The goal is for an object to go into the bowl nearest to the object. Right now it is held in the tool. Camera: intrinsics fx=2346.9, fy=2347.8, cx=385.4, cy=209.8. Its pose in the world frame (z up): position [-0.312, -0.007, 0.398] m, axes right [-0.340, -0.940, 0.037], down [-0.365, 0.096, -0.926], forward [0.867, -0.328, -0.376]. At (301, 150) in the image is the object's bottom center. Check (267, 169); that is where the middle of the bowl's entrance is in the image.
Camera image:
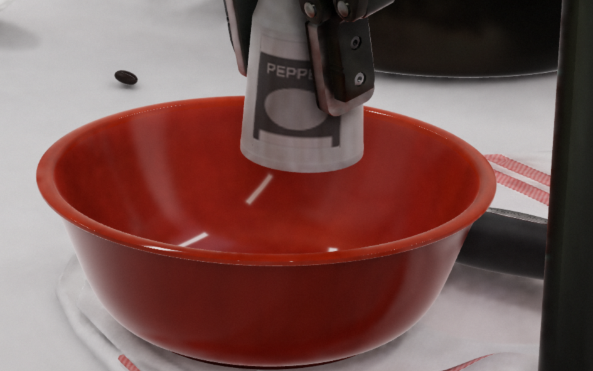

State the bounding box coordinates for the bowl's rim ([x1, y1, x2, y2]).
[52, 98, 481, 253]
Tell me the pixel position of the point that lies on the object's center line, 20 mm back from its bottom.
(304, 98)
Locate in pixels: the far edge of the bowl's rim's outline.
(270, 98)
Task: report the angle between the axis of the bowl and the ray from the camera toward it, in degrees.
69
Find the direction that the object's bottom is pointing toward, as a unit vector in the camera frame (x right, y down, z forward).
[-0.06, 0.92, 0.38]
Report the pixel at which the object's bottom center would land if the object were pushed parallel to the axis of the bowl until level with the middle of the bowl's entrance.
(301, 160)
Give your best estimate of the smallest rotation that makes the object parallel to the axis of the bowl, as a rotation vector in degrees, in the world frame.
[-1, 0, 0]
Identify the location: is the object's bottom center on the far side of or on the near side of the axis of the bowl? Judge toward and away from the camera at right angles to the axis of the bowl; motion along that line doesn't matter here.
far side
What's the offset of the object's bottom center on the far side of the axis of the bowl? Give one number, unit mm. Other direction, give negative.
10
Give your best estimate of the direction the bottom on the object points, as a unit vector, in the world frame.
[0.01, 0.02, -1.00]
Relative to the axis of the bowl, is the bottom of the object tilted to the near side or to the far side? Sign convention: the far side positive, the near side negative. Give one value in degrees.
0
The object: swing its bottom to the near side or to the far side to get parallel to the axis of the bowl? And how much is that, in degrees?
0°
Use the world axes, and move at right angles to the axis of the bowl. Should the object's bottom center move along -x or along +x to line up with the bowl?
-x
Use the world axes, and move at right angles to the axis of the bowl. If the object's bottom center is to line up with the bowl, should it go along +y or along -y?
+y
